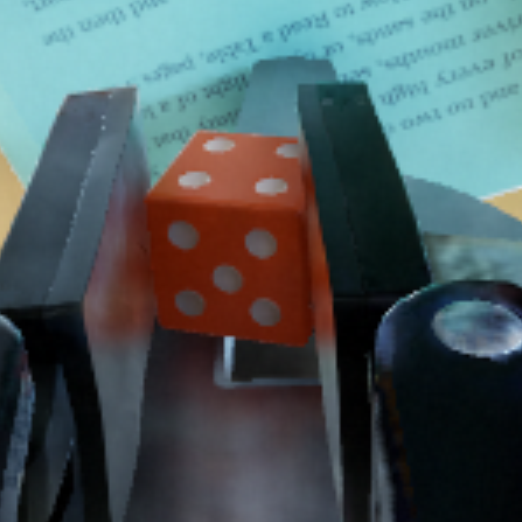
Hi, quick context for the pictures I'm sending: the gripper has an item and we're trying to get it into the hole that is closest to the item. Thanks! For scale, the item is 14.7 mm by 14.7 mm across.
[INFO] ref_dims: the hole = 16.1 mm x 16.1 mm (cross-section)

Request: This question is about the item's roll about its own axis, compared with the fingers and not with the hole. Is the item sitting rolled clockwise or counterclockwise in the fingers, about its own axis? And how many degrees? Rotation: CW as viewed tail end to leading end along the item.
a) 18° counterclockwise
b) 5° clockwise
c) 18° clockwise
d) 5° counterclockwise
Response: c
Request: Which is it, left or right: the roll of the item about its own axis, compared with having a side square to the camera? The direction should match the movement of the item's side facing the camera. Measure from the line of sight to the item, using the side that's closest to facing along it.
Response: left
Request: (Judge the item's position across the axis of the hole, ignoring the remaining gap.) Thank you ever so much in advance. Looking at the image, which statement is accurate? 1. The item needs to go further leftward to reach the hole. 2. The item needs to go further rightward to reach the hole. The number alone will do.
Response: 2
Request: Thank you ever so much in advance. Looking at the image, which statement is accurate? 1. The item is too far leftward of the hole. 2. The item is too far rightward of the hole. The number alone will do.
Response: 1
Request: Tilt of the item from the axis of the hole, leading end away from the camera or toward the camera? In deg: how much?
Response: 5° toward
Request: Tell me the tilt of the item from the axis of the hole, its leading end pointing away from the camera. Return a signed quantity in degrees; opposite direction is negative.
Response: -5
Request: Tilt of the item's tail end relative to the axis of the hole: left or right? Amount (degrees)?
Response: 1° left
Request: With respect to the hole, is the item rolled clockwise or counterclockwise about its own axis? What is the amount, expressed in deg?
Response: 16° clockwise
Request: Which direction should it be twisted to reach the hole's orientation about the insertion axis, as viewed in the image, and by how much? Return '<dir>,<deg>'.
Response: counterclockwise,16
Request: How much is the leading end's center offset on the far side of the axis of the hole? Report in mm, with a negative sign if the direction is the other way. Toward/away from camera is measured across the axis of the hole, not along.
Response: 2.6
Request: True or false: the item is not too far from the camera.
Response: False
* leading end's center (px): (252, 296)
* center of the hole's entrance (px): (308, 319)
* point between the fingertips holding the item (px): (226, 176)
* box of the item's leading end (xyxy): [156, 250, 340, 351]
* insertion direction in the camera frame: [0.06, 0.86, 0.50]
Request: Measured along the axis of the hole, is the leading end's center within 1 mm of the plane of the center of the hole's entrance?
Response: yes
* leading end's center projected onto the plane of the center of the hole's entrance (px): (252, 304)
